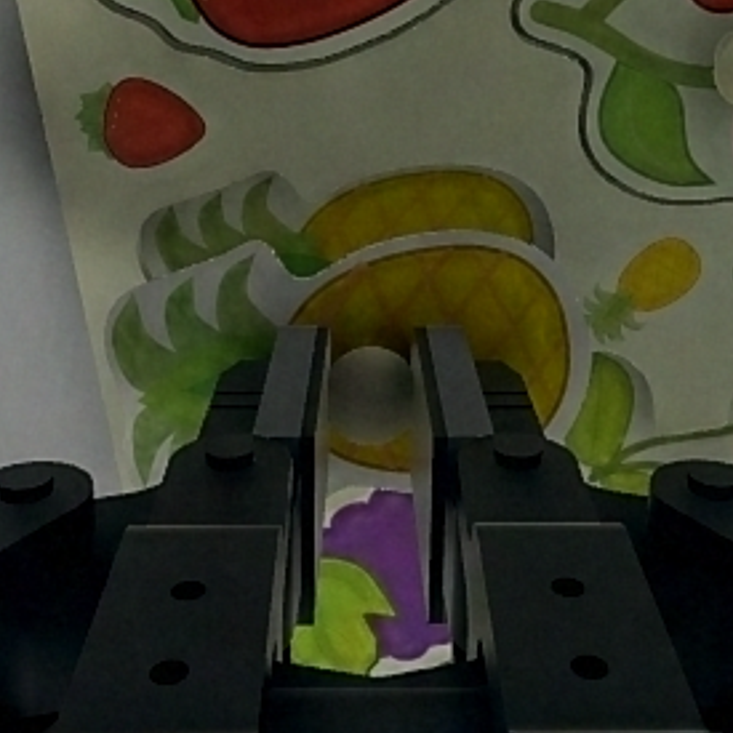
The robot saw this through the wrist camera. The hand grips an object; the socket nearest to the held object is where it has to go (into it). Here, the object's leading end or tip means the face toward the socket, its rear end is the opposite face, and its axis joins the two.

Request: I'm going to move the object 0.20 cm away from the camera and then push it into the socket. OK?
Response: Not yet. Tilt the object's rear end 23.1° away from the camera, pivoting on its leading end. Then make that move, and slide it straight in.
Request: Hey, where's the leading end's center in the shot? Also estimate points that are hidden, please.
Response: [353, 362]
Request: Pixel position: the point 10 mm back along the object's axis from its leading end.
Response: [353, 374]
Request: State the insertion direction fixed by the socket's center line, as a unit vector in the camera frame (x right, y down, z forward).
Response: [-0.07, -0.36, 0.93]
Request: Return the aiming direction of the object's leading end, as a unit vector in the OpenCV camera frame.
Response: [-0.06, 0.03, 1.00]
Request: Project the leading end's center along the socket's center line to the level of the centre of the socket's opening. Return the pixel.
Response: [351, 267]
